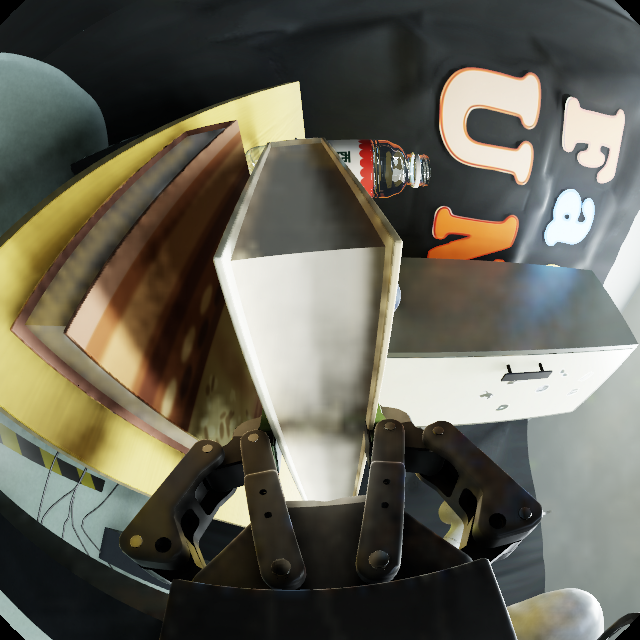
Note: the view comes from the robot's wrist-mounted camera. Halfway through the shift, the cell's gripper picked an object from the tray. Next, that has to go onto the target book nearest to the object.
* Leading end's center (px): [284, 349]
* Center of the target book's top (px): [254, 345]
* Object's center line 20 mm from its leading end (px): [314, 346]
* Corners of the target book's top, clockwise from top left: [237, 118], [295, 346], [278, 486], [64, 333]
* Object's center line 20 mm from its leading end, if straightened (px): [314, 350]
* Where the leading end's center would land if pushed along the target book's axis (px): [248, 348]
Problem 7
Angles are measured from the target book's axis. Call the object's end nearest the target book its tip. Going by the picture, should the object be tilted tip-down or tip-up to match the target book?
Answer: tip-up
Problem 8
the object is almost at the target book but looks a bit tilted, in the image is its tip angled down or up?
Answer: its tip is angled down.
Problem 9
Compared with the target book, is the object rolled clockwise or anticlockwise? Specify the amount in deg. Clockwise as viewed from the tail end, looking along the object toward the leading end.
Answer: 10 degrees clockwise
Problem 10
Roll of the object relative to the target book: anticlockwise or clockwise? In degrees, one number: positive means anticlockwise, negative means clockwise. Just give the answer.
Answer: -10
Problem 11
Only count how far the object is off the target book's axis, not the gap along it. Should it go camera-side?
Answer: No.
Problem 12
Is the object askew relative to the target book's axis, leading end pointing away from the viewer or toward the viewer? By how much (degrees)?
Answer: 7 degrees toward
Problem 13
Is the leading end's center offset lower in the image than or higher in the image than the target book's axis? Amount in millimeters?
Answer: 2.4 mm lower
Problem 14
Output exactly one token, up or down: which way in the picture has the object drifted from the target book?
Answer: down
